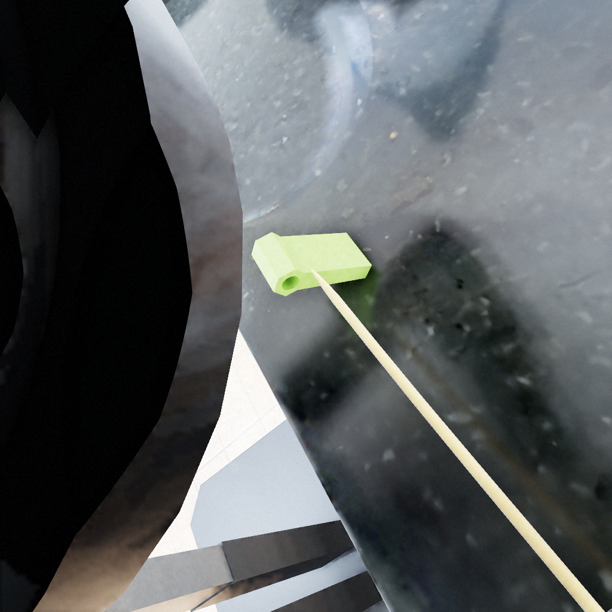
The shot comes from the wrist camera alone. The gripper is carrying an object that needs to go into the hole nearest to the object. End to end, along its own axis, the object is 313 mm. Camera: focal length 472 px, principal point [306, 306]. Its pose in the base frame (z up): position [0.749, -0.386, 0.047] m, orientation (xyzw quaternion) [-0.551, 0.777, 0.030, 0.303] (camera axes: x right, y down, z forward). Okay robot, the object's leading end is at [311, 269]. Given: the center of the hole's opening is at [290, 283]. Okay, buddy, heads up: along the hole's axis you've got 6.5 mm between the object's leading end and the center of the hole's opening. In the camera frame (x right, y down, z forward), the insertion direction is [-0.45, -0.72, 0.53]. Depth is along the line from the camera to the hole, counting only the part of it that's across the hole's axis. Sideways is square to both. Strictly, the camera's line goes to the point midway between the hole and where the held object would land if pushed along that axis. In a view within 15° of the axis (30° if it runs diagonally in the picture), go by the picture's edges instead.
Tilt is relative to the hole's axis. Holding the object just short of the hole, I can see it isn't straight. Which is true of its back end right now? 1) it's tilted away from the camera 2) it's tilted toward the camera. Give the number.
2
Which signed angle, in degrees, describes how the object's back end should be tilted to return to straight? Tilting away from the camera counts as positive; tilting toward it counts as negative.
+4°
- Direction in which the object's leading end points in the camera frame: [-0.49, -0.64, 0.58]
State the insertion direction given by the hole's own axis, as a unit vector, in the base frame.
[0.95, 0.30, 0.00]
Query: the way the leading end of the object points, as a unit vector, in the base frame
[0.92, 0.39, -0.04]
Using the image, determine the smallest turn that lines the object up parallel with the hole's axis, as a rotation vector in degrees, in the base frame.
[1, -2, -5]
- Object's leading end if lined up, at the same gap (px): [296, 292]
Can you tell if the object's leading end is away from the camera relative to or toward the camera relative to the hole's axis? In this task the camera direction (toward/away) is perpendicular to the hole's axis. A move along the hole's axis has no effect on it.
Toward
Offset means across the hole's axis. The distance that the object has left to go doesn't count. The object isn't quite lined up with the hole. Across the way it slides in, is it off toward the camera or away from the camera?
toward
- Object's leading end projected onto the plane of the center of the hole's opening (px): [305, 260]
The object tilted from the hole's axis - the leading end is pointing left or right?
Left
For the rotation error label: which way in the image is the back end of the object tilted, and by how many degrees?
Right, 5°
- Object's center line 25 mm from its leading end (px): [340, 303]
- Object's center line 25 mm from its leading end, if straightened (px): [337, 307]
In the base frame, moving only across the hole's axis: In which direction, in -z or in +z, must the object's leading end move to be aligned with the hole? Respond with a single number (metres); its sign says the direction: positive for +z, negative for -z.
-0.0058
